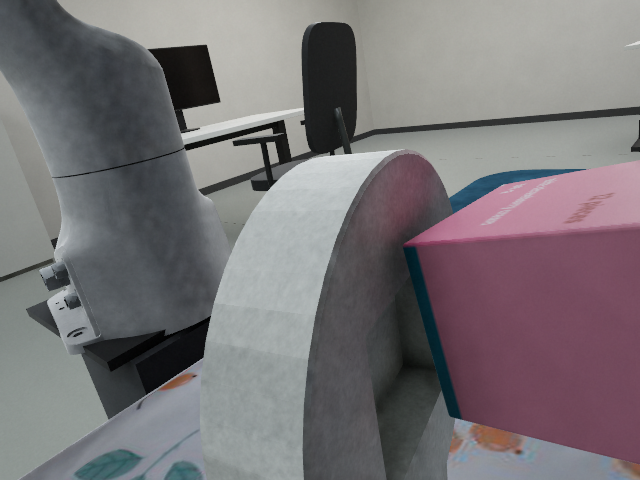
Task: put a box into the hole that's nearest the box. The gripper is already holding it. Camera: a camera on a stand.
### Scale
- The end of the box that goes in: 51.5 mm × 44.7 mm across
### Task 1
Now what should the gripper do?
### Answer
Swing the box's rear end 20° away from the camera, pivoting on its leading end. Move the box 19.9 mm down in the image and 6.2 mm towards the camera. Then guide it straight in.
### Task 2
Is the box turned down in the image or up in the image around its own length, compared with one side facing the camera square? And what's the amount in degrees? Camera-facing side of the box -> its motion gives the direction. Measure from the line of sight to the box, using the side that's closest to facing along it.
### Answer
down, 24°
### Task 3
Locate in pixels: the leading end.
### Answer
[476, 289]
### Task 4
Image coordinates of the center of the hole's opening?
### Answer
[416, 358]
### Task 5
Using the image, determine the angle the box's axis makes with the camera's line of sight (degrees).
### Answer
59°
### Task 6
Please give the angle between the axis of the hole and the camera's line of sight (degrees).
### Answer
72°
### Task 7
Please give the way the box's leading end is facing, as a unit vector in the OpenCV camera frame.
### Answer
[-0.64, 0.07, 0.76]
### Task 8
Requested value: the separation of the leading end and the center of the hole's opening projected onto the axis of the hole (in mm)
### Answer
12.8 mm
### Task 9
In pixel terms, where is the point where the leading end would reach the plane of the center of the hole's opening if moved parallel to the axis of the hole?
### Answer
[429, 285]
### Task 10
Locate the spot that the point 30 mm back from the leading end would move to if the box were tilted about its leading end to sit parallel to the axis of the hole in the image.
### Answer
[609, 299]
